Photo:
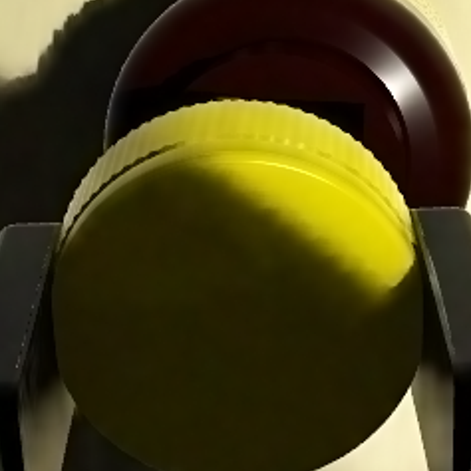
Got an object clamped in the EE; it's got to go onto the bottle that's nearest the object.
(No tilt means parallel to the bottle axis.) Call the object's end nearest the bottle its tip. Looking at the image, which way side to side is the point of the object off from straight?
Left

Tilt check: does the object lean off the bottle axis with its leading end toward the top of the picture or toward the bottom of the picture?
up

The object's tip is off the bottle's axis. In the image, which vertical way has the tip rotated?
Up

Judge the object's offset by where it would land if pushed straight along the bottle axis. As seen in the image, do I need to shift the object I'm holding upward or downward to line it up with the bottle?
upward

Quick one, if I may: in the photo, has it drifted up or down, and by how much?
Down, 6.0 mm
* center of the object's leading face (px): (238, 267)
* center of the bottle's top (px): (275, 184)
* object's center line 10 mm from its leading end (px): (238, 309)
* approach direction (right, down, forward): [0.10, -0.19, 0.98]
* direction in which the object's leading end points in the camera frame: [-0.01, -0.38, 0.92]
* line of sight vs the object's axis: 26°

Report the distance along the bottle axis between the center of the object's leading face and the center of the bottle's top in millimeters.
Can't tell exactly when looking along the axis: probably 2 to 21 mm. A look from the side would settle it.
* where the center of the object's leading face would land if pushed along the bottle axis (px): (253, 230)
